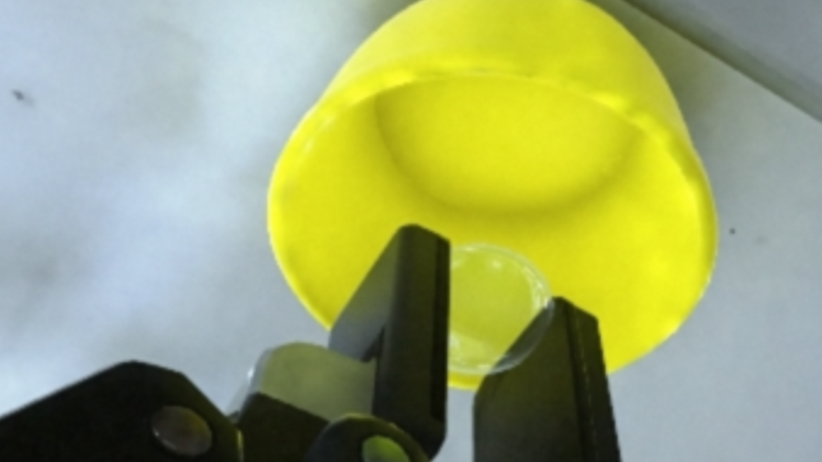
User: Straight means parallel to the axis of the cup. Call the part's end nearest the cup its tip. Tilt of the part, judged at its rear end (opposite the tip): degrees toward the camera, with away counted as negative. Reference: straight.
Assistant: 9.9°
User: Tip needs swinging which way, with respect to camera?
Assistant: Toward the camera.
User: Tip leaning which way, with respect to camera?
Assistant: Away from the camera.
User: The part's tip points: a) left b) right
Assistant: a
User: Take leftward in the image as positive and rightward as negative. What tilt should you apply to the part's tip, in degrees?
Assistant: -5.3°
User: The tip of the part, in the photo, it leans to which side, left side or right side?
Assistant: left
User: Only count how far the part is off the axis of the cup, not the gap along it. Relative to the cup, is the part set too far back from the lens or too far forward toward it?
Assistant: Too far back from the lens, 3.5 mm.
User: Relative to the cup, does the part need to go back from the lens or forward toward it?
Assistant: Forward toward the lens, 3.5 mm.
